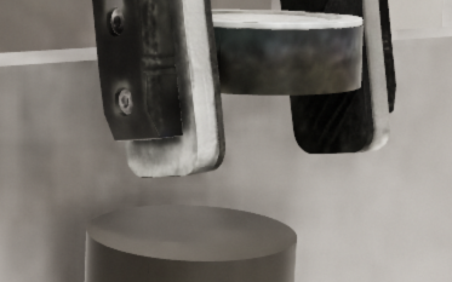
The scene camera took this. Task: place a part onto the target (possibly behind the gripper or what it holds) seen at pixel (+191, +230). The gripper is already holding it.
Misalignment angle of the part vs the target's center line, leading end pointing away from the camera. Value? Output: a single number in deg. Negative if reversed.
-2
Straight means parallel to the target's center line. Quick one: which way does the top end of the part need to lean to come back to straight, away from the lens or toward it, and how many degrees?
Toward the lens, 2°
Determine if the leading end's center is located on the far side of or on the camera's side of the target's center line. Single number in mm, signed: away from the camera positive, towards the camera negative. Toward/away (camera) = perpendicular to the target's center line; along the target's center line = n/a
+8.3
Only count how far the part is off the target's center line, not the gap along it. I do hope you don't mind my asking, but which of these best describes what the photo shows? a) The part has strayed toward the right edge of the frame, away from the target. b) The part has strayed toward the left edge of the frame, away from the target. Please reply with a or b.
a
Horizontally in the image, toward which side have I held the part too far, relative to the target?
The right.
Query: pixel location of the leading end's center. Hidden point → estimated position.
[256, 82]
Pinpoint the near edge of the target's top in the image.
[187, 260]
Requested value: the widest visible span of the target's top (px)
210 px
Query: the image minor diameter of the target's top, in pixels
55 px
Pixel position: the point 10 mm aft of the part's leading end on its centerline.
[257, 31]
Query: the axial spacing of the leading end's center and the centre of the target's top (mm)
27.8 mm
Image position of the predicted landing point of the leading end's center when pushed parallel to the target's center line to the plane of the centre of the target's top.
[248, 222]
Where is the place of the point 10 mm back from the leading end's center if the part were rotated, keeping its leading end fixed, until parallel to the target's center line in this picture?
[258, 31]
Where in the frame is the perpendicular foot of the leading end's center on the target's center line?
[198, 86]
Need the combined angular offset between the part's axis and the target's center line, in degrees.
3 deg
